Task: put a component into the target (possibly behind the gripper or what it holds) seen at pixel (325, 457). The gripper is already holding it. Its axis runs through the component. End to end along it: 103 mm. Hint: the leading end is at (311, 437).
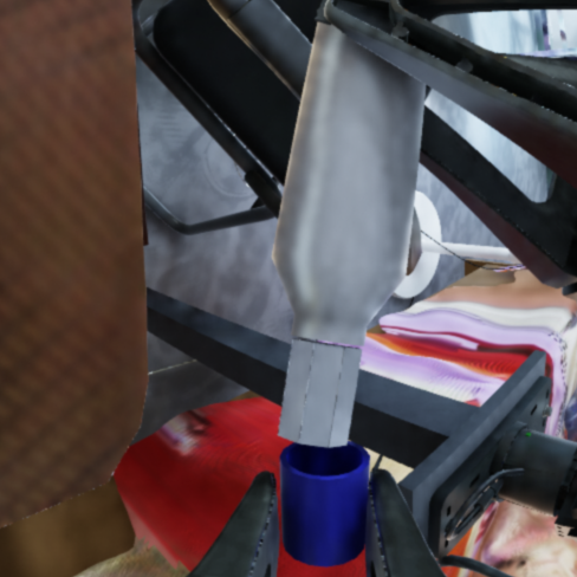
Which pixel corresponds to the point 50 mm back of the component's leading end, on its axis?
(350, 182)

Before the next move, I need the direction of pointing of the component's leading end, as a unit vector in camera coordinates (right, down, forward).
[-0.15, 0.97, -0.17]

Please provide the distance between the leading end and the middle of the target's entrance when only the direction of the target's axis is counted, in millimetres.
5.8 mm

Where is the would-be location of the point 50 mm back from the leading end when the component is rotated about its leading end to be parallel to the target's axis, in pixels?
(314, 165)

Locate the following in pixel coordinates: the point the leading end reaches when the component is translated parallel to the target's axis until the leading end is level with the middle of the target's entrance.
(311, 463)

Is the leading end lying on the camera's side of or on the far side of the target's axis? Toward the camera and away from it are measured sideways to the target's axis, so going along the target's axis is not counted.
Camera's side

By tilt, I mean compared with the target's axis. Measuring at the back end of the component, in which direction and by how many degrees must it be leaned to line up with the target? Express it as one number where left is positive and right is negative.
+8°

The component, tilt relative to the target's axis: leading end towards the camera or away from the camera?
Towards

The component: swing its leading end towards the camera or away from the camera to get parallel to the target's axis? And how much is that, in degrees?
Away, 13 deg
